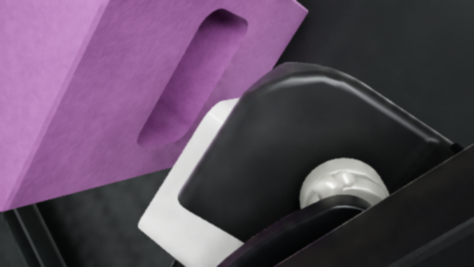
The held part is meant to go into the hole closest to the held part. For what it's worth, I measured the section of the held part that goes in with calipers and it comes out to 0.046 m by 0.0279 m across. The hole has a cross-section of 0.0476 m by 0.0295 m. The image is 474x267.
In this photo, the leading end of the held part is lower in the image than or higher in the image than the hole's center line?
Lower
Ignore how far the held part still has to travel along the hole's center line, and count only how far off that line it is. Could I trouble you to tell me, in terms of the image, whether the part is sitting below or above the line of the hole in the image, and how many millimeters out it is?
Below, 19.3 mm
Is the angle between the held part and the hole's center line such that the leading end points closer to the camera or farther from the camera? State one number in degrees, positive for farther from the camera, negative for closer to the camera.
-6
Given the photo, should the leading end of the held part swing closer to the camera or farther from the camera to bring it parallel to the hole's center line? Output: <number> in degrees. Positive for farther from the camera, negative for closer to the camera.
6
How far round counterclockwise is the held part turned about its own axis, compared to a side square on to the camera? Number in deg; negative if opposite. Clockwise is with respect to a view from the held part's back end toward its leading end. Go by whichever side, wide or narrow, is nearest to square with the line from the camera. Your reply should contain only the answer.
24
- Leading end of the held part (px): (191, 161)
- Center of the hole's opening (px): (194, 82)
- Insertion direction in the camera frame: [-0.76, -0.59, 0.28]
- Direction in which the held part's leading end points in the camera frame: [-0.79, -0.59, 0.19]
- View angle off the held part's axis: 77 deg
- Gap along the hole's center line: 0.0144 m
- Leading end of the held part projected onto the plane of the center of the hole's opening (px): (157, 133)
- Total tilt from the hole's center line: 6 deg
